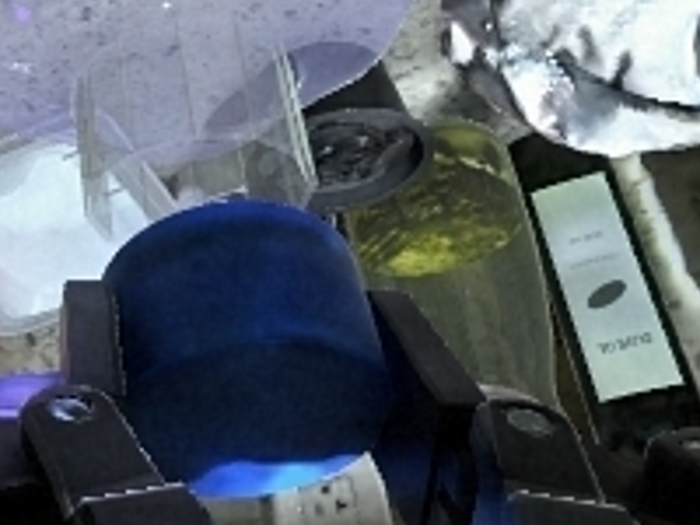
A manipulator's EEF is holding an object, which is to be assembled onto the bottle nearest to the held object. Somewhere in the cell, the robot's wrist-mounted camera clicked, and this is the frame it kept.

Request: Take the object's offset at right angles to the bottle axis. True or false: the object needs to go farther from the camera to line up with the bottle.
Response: False
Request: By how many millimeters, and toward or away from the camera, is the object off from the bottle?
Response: 12.7 mm away from the camera.
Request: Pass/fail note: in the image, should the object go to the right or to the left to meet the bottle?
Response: To the left
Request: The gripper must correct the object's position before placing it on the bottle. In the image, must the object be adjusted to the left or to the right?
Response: To the left
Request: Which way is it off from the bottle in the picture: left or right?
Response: Right
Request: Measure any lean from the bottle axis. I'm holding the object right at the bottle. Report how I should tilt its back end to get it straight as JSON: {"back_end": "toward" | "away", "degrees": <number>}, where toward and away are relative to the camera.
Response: {"back_end": "away", "degrees": 12}
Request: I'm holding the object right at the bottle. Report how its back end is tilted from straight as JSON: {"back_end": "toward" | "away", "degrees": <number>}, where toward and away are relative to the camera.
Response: {"back_end": "toward", "degrees": 12}
